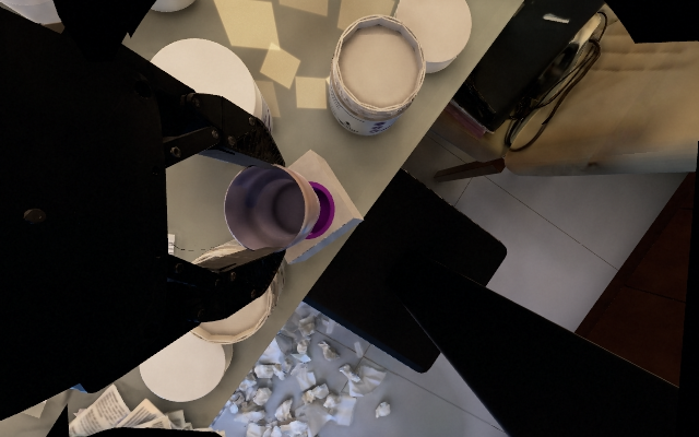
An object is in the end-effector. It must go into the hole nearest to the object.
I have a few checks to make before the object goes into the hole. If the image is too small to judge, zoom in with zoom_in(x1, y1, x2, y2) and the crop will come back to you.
zoom_in(230, 160, 360, 290)
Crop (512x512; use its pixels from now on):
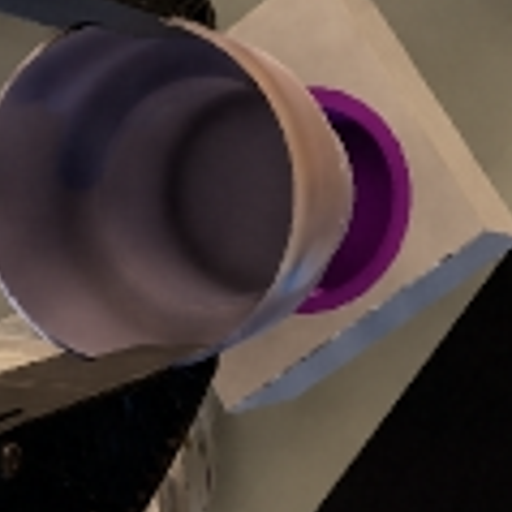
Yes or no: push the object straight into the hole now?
No. Tilt the object's back end 5 degrees up in the image and 7 degrees away from the camera, pivoting on its leading end. Then push it straight in.
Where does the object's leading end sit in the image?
[260, 191]
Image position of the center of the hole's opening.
[304, 199]
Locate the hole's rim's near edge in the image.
[391, 216]
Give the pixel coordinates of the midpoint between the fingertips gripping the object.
[173, 192]
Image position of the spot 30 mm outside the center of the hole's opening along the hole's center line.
[242, 188]
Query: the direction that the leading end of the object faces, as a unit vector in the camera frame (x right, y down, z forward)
[0.20, -0.05, 0.98]
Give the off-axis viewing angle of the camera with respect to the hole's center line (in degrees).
27
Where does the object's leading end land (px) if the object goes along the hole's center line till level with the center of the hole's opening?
[303, 199]
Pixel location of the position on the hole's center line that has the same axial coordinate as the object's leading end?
[262, 191]
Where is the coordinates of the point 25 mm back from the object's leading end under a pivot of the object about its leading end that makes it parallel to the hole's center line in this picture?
[200, 180]
